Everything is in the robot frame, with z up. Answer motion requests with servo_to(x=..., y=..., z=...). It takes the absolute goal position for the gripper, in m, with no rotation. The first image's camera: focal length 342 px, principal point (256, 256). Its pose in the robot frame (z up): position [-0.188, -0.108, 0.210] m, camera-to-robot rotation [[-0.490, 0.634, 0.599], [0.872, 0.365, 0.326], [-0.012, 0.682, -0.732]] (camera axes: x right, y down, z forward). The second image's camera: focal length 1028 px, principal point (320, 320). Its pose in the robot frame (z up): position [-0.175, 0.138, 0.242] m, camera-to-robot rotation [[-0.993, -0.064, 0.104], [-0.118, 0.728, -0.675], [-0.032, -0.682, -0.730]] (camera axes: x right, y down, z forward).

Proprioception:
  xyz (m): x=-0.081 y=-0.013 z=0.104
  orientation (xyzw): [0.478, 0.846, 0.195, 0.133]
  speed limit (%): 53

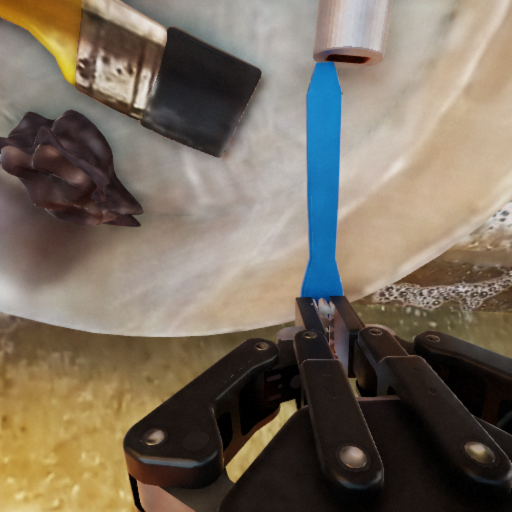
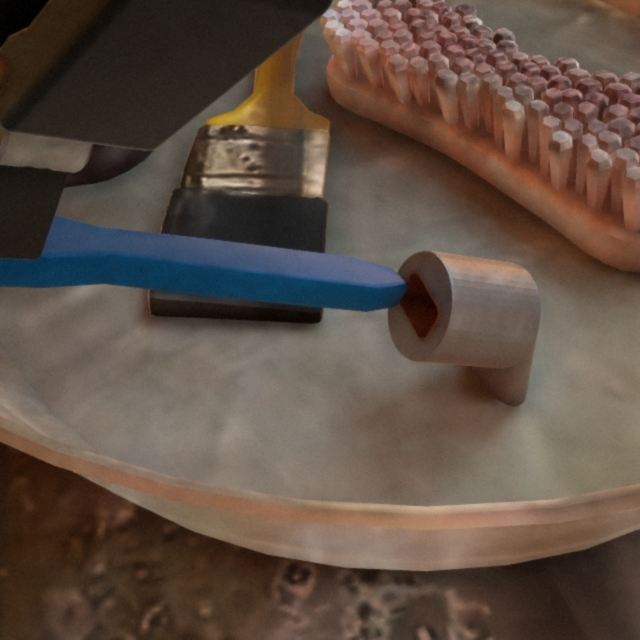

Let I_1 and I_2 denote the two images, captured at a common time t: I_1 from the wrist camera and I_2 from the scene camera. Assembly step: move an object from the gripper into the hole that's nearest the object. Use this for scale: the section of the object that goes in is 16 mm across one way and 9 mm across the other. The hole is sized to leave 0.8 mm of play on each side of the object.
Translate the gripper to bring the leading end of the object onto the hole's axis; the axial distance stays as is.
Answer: servo_to(x=-0.086, y=-0.005, z=0.106)
